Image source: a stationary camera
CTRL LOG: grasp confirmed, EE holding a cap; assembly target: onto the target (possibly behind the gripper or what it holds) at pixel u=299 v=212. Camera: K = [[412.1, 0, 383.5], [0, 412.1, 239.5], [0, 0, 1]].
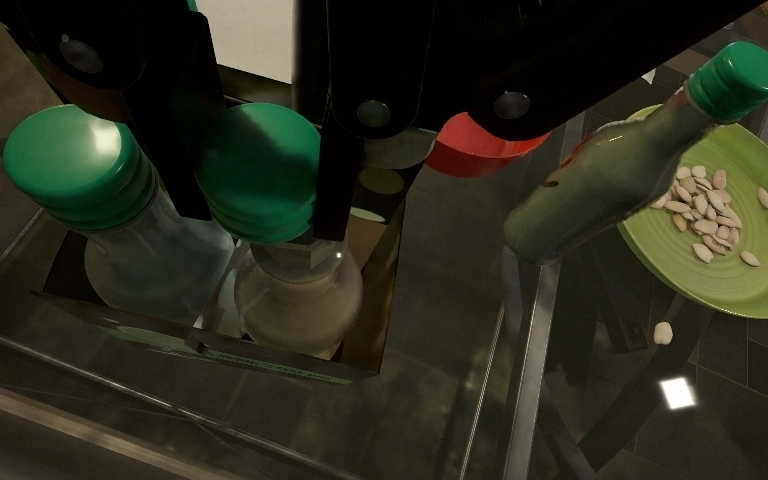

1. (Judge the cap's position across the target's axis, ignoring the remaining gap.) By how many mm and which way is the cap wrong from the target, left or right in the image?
7 mm left
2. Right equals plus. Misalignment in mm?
-7 mm
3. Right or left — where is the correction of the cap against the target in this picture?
Right
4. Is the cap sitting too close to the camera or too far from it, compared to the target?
Too far
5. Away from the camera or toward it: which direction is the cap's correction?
Toward the camera.
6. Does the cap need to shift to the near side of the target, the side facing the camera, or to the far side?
near
